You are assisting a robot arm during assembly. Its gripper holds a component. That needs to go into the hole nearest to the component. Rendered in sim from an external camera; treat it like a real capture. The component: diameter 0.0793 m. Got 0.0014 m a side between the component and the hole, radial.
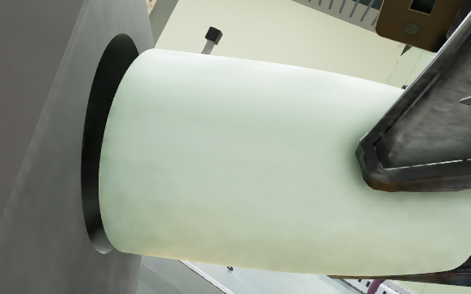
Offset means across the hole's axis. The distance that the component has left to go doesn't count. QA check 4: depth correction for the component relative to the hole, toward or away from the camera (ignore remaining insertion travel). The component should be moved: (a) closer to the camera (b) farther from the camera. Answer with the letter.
a

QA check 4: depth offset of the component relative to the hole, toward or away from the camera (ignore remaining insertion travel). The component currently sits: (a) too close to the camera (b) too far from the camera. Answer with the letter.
b

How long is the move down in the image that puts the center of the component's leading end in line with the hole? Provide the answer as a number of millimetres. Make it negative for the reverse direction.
-2

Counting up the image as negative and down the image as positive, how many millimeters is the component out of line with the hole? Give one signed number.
+2 mm

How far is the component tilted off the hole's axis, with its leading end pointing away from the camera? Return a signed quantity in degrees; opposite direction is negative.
+10
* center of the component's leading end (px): (148, 146)
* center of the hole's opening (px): (122, 138)
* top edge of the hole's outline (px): (131, 38)
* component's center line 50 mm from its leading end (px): (274, 162)
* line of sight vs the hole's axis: 75°
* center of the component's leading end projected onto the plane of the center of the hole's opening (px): (125, 145)
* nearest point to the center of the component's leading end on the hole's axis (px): (146, 140)
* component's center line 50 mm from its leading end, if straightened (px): (273, 153)
